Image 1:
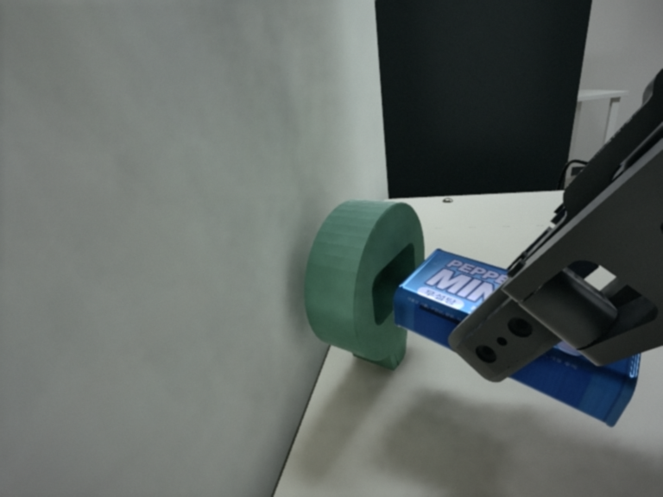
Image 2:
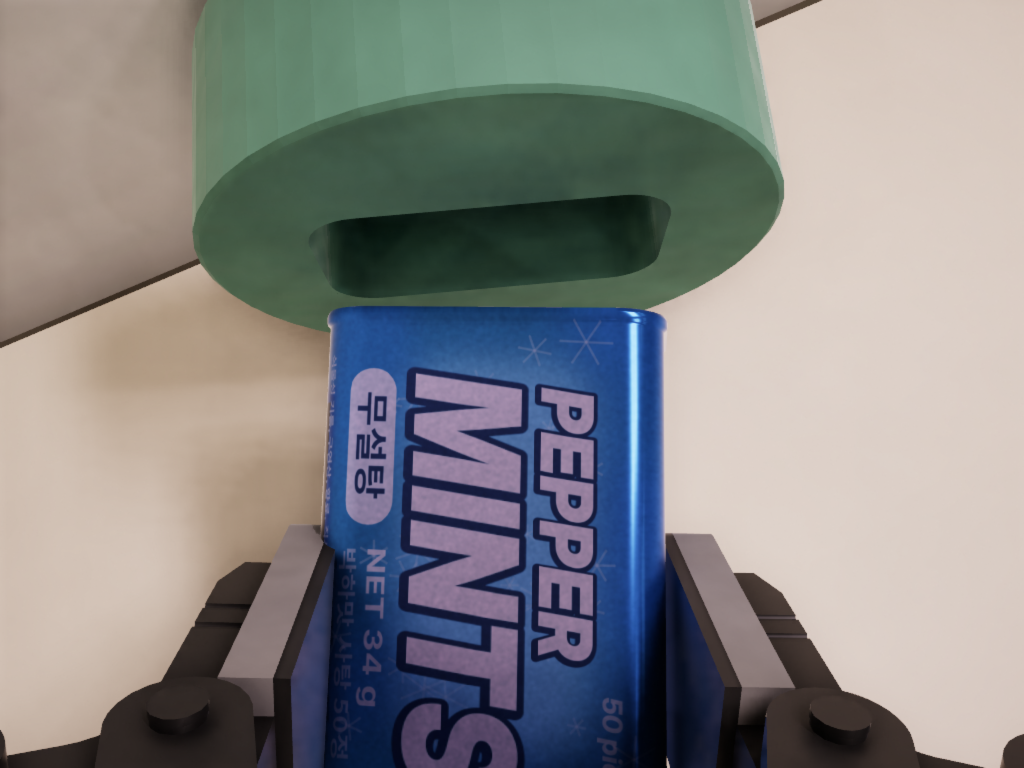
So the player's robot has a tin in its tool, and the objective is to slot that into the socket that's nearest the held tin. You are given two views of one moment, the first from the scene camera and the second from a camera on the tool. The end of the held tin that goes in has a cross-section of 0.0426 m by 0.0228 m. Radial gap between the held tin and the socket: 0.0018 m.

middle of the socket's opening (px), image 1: x=396, y=281
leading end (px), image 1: x=418, y=285
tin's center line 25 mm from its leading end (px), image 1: x=471, y=306
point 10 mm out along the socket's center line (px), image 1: x=416, y=285
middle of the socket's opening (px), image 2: x=492, y=251
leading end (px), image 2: x=501, y=326
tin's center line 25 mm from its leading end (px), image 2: x=494, y=520
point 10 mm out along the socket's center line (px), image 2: x=499, y=321
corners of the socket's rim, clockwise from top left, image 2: x=298, y=223, x=680, y=190, x=651, y=273, x=337, y=301
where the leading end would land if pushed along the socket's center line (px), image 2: x=494, y=249
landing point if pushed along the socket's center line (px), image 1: x=396, y=280
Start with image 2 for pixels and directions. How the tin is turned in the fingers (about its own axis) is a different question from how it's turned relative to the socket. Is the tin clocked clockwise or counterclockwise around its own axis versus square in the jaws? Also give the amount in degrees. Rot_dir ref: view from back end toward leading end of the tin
9° counterclockwise
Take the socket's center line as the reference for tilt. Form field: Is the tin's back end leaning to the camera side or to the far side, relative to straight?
The back end leans 6° to the far side.
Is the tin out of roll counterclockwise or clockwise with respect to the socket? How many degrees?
7° counterclockwise
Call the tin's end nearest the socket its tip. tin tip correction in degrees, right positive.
-7
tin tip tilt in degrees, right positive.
7
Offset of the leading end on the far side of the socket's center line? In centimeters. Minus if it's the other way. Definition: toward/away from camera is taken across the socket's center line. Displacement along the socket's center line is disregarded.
-0.05
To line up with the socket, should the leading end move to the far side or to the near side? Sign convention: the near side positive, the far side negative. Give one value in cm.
-0.05
